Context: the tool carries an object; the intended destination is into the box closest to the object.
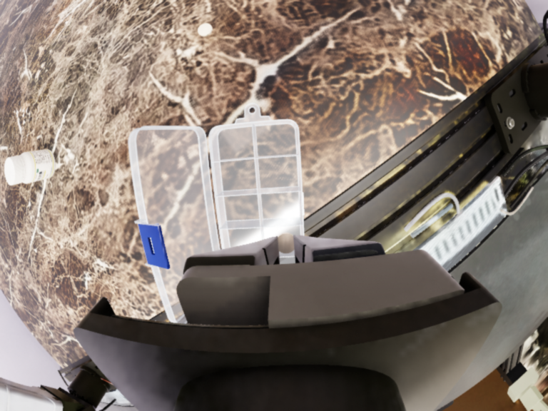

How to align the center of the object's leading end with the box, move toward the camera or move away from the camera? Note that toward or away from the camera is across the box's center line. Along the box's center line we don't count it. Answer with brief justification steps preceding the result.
Leading end at (285, 241), box at (280, 209)
Gap along the axis ≈ 34.0 mm
Pushed straight in, it lands at (285, 223)
Its miss has a component of 13.7 px away from the camera
Scale that way ≈ 1.34 px/mm
Offset = 13.7 / 1.34 = 10.2 mm
Final answer: Toward
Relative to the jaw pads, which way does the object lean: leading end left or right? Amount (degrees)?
Can't tell exactly from this view: somewhere between 16° left and 12° right. A closer look or another angle would help.
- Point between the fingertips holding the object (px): (286, 245)
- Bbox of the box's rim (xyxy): [258, 191, 302, 226]
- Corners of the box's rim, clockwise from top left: (258, 194), (301, 191), (302, 224), (261, 226)
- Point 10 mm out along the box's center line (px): (280, 213)
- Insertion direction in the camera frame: [0.03, -0.25, 0.97]
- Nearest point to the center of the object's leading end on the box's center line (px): (280, 225)
